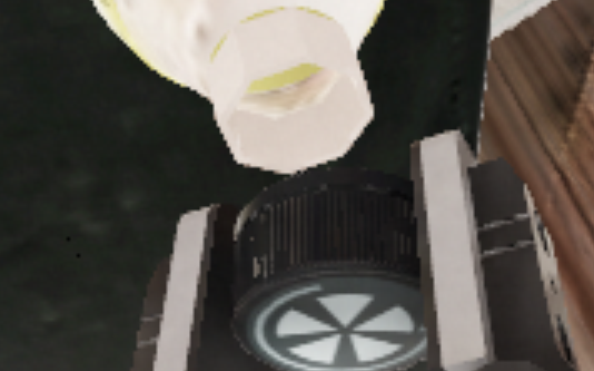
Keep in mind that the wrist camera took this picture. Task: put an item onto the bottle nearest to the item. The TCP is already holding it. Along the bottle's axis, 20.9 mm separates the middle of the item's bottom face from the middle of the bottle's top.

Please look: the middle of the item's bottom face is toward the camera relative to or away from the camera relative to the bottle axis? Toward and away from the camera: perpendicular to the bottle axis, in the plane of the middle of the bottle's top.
away
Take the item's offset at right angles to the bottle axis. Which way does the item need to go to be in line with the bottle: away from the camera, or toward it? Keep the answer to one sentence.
It needs to go toward the camera.
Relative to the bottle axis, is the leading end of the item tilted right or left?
right
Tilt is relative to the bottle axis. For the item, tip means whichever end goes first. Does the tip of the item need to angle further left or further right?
Further left
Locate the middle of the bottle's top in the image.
(297, 118)
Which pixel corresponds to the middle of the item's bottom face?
(341, 234)
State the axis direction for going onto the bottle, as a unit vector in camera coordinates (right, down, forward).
[-0.24, -0.70, 0.68]
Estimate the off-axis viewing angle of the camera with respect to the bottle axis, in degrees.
45
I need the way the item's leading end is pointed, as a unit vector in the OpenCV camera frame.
[-0.02, -0.75, 0.66]
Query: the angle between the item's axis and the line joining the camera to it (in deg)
55
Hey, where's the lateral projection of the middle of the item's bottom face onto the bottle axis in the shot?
(328, 216)
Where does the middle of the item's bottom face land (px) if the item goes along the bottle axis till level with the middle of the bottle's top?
(310, 138)
